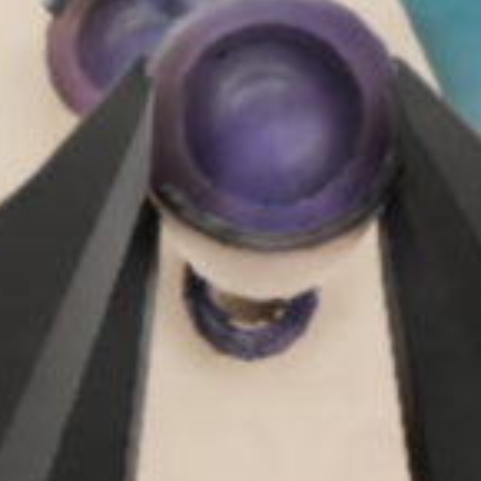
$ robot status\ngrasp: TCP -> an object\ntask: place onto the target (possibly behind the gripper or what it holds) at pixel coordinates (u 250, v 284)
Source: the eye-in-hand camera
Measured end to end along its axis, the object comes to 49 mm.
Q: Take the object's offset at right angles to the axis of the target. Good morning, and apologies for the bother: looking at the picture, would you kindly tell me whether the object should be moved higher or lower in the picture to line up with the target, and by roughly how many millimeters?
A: Lower, by 13.4 mm
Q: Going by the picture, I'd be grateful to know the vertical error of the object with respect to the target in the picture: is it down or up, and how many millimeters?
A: Up, 13.4 mm
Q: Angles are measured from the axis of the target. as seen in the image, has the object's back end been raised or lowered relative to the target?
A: it's been raised.
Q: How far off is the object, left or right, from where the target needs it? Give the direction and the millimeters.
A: 3.0 mm right
